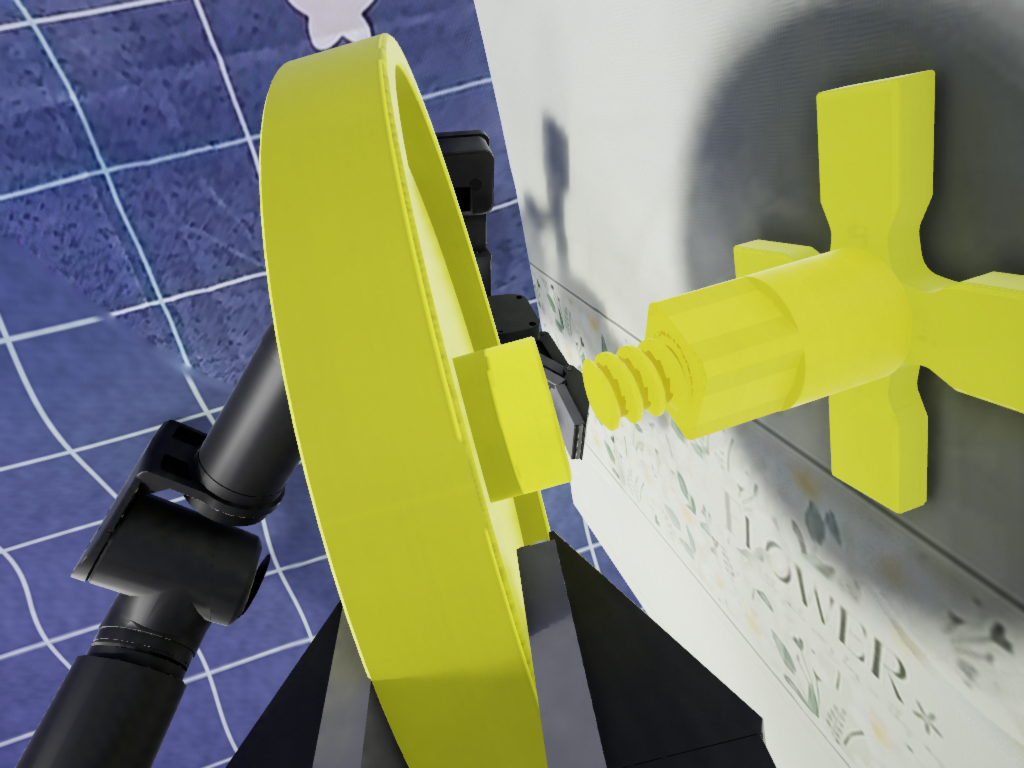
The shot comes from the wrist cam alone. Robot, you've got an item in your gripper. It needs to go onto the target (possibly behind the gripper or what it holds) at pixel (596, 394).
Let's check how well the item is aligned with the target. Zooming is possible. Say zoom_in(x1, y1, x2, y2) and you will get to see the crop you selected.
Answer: zoom_in(320, 260, 620, 560)
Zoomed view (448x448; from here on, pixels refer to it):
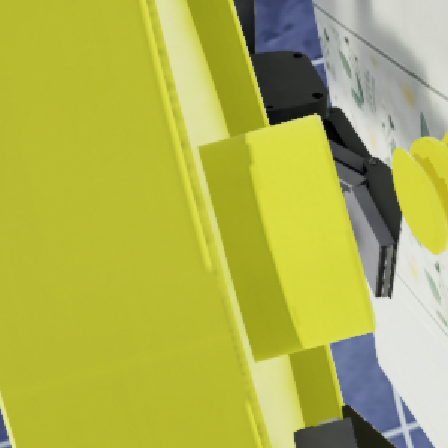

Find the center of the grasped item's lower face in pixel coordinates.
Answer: (348, 221)

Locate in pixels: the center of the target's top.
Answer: (413, 201)

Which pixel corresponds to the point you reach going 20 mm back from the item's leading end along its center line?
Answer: (243, 249)

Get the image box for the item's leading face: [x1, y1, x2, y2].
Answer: [318, 113, 378, 329]

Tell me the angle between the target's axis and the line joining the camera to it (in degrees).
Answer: 73

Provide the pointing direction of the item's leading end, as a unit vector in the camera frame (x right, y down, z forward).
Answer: [0.96, -0.26, -0.04]

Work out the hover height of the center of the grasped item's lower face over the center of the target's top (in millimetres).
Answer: 13.1

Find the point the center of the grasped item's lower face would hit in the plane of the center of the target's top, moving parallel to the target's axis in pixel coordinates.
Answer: (413, 200)

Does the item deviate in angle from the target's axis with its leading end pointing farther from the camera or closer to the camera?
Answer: closer

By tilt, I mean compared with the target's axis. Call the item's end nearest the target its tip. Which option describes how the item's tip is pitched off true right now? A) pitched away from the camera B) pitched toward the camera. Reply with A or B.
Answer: B

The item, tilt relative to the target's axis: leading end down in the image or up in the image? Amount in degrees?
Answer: 2 deg down

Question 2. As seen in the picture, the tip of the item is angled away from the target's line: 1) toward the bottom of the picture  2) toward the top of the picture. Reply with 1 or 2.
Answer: 1

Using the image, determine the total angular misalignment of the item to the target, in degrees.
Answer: 12
